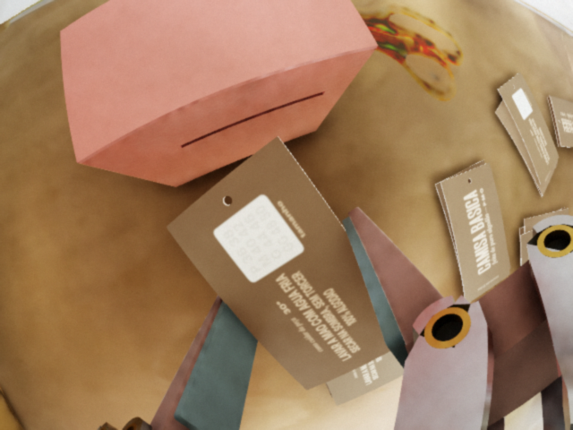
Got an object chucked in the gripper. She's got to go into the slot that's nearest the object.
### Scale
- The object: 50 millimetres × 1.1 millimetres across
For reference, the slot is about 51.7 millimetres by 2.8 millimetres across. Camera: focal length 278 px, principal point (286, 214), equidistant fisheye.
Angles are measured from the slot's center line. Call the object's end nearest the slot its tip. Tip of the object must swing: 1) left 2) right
2
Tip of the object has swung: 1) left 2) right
1
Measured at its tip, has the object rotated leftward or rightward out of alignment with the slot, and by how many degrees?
Leftward, 14°
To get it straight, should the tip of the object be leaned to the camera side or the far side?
Lean it 2° to the far side.
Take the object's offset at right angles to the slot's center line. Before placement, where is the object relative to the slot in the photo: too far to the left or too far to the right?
It's too far to the left.
